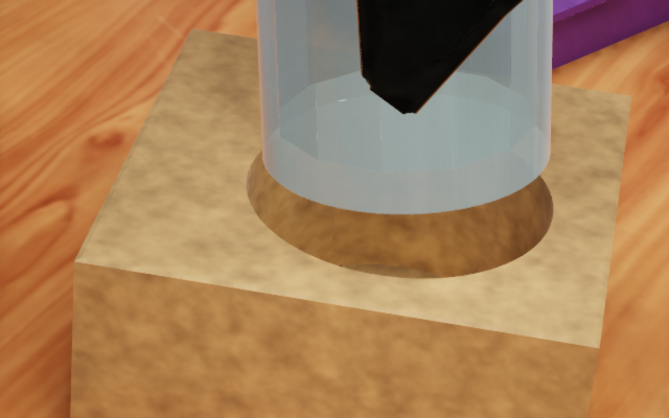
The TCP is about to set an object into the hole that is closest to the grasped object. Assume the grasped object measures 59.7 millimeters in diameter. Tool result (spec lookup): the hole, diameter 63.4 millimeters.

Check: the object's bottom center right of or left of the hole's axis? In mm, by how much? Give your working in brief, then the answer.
Bottom at (406, 150), hole at (400, 192)
Gap along the axis ≈ 5.0 mm
Pushed straight in, it lands at (403, 171)
Its miss has a component of 1.3 px right
Scale that way ≈ 4.82 px/mm
Offset = 1.3 / 4.82 = 0.3 mm
So: 0.3 mm right
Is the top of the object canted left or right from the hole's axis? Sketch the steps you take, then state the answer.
Bottom at (406, 150)
10 mm back along its center line: (405, 106)
If it were straight, that would be at (410, 109)
The difference has a component of 5.6 px left
At about 4.86 px/mm, that's 5.6 / 4.86 = 1.2 mm
Its top leans asin(1.2 / 10) = 7° that way, so its bottom points right
So: left
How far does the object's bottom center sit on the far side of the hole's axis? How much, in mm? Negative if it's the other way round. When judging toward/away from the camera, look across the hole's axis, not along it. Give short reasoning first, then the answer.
Bottom at (406, 150), hole at (400, 192)
Gap along the axis ≈ 5.0 mm
Pushed straight in, it lands at (403, 171)
Its miss has a component of 21.1 px farther from the camera
Scale that way ≈ 2.48 px/mm
Offset = 21.1 / 2.48 = 8.5 mm
So: 8.5
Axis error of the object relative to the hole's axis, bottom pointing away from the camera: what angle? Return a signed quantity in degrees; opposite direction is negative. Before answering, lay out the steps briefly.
Bottom at (406, 150)
10 mm back along its center line: (405, 106)
If it were straight, that would be at (410, 109)
The difference has a component of 2.1 px farther from the camera
At about 2.37 px/mm, that's 2.1 / 2.37 = 0.9 mm
Its top leans asin(0.9 / 10) = 5° that way, so its bottom points closer to the camera
So: -5
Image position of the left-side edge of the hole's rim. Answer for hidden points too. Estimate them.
(247, 175)
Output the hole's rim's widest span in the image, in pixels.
308
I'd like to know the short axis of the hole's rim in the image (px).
160
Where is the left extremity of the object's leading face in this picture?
(263, 149)
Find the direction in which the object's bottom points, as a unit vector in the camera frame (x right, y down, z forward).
[0.03, 0.90, 0.44]
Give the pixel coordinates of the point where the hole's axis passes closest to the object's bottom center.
(402, 171)
